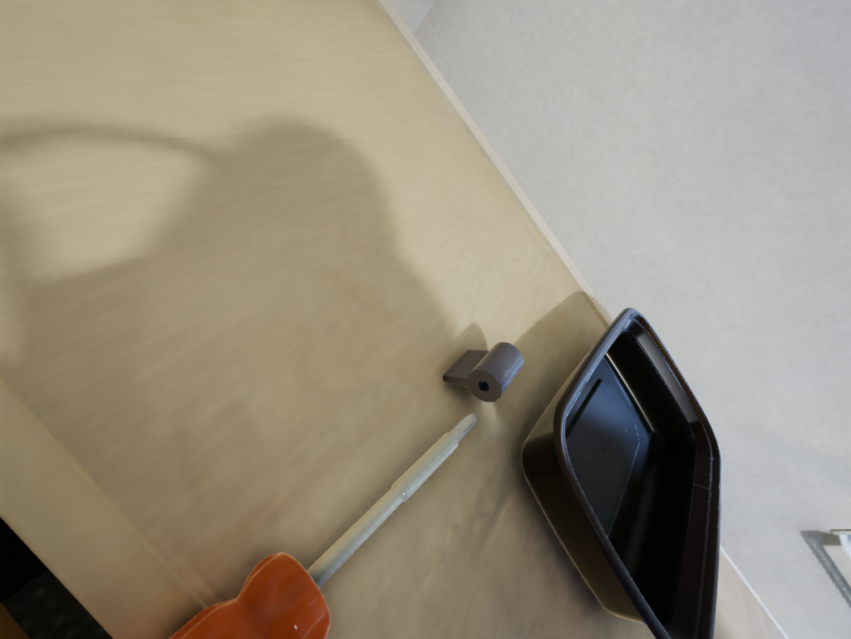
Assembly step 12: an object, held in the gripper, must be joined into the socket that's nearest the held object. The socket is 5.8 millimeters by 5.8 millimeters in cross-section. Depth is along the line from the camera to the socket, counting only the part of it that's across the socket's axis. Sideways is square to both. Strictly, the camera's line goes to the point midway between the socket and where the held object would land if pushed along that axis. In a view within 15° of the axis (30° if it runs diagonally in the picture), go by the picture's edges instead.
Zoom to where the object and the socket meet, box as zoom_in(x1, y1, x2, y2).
zoom_in(400, 360, 520, 480)
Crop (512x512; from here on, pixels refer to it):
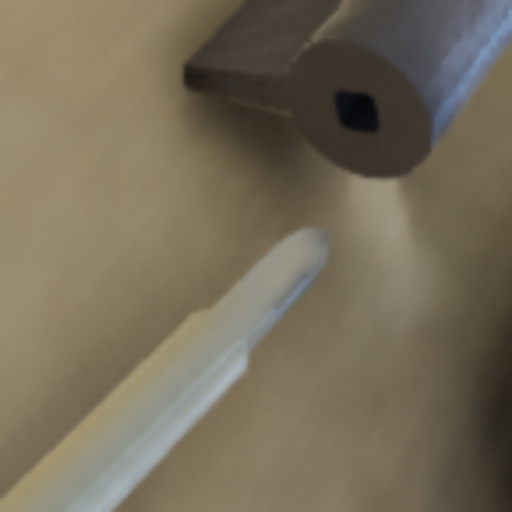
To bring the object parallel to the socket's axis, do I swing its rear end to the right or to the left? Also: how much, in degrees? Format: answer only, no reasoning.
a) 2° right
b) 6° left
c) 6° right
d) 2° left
c
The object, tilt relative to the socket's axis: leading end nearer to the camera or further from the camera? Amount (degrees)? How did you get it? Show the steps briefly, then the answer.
If it were straight, the object would be seen about 48° from end-on
It's seen about 47° from end-on
Its rear end leans 48 - 47 = 1° nearer to the camera, so its leading end points further from the camera
Answer: 1° further
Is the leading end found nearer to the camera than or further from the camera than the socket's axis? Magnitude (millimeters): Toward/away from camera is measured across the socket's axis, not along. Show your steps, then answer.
Leading end at (325, 233), socket at (356, 111)
Gap along the axis ≈ 18.3 mm
Pushed straight in, it lands at (392, 144)
Its miss has a component of 3.6 px further from the camera
Scale that way ≈ 5.86 px/mm
Offset = 3.6 / 5.86 = 0.6 mm
Answer: 0.6 mm further
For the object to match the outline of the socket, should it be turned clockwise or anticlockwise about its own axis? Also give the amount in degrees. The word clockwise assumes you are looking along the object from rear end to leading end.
Can't tell exactly from this view: probably between 2° anticlockwise and 30° anticlockwise. I'd look again from closer, or from another side.
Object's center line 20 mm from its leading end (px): (227, 332)
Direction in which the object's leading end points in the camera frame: [0.62, -0.35, 0.71]
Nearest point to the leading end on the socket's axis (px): (288, 198)
